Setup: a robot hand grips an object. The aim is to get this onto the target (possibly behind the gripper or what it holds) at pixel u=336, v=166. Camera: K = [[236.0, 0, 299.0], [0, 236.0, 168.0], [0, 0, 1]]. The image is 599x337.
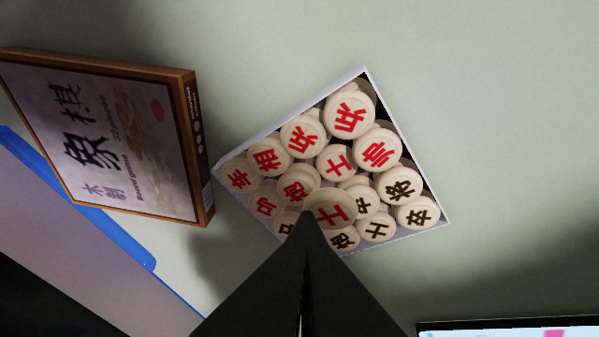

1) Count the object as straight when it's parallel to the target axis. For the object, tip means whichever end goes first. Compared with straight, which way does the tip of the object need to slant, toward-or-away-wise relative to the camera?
Away from the camera

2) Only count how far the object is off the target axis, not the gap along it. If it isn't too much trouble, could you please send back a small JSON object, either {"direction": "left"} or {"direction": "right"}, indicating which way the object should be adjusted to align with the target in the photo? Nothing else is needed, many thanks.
{"direction": "right"}

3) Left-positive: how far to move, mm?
-2.5 mm
